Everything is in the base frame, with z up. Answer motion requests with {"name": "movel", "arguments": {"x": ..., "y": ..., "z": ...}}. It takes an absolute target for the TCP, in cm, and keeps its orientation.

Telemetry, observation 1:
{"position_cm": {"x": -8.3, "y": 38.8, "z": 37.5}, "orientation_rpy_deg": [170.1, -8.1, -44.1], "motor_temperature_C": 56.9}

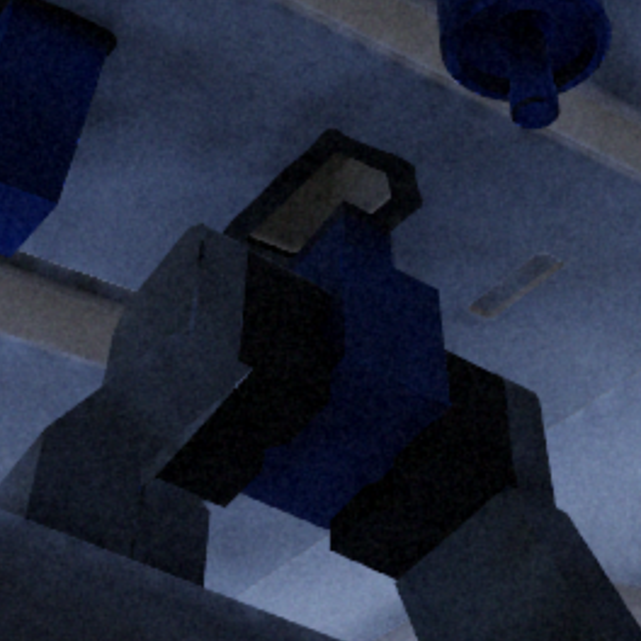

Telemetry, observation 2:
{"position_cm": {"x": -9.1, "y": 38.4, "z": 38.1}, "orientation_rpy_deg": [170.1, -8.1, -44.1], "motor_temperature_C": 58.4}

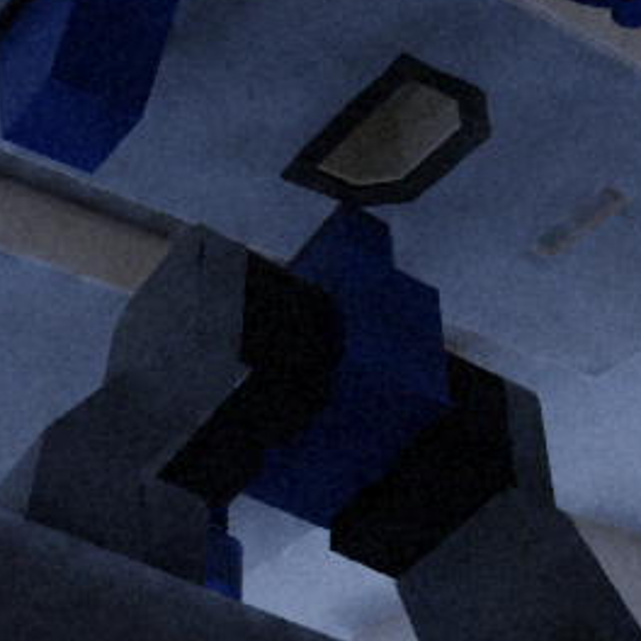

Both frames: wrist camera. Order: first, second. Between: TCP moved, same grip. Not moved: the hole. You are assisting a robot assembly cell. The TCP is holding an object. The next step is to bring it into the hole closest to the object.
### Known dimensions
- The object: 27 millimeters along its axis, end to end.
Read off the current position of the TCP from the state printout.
{"x": -9.1, "y": 38.4, "z": 38.1}

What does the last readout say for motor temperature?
58.4 C

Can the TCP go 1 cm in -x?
{"name": "movel", "arguments": {"x": -10.1, "y": 38.4, "z": 38.1}}
